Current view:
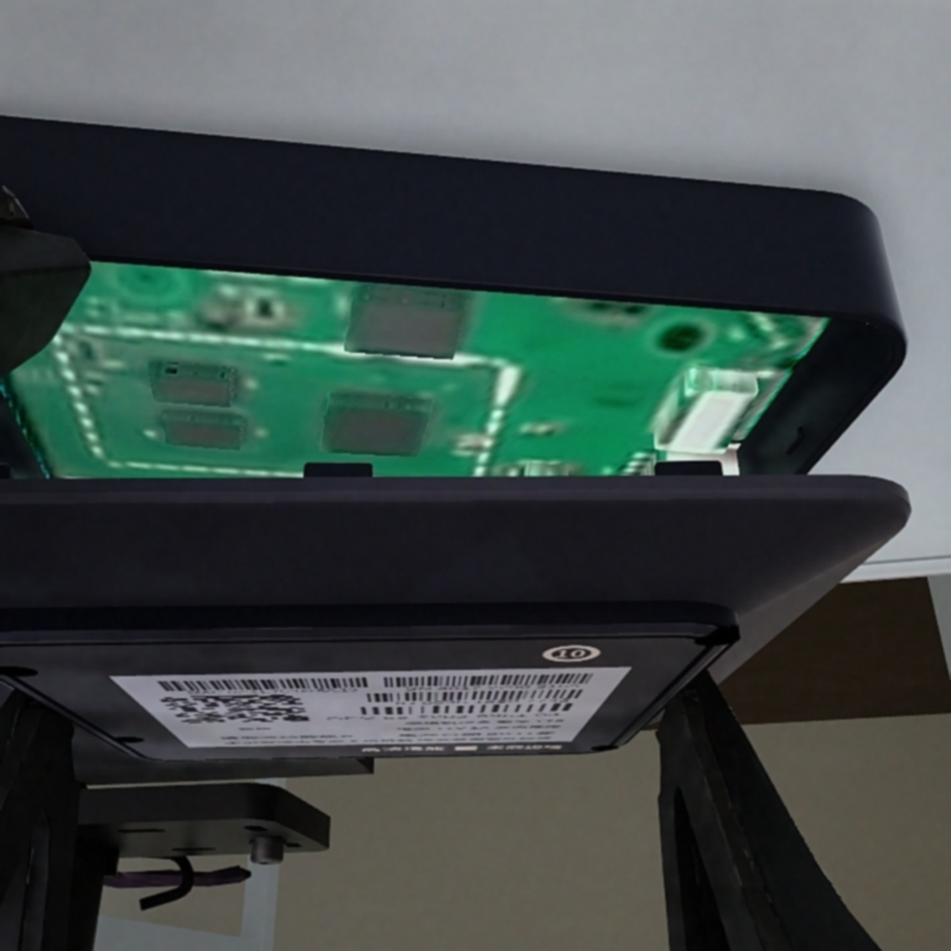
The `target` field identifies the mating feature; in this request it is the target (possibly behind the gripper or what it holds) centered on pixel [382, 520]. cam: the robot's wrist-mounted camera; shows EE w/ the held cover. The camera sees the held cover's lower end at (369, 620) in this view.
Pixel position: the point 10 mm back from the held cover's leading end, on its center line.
(368, 694)
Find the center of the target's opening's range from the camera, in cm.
14.8 cm
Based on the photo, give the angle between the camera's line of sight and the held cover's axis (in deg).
74
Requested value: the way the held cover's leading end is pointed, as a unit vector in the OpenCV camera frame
[-0.02, -0.91, 0.40]
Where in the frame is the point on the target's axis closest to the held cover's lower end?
(378, 623)
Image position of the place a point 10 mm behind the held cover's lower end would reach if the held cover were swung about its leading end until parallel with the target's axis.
(366, 692)
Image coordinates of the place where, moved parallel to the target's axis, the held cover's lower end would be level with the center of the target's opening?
(374, 515)
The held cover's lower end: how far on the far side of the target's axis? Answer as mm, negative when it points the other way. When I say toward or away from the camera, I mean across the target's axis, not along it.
-1.4
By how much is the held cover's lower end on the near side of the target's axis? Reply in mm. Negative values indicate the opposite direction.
1.4
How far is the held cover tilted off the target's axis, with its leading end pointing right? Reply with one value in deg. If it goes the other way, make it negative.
-2
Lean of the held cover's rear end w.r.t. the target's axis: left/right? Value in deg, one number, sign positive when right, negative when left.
2
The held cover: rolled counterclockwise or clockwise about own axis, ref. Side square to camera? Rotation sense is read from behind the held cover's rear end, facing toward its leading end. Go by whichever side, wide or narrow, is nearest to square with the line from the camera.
Counterclockwise
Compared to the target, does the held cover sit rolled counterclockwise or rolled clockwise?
Counterclockwise
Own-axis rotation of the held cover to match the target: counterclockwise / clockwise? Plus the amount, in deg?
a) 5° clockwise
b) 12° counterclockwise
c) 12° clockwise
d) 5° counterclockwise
a
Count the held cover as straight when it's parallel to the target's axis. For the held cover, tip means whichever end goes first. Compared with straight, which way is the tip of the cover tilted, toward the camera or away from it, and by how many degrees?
Toward the camera, 4°
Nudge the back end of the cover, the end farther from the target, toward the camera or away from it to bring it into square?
Toward the camera
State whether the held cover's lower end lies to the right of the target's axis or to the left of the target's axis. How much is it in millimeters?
1.2 mm left
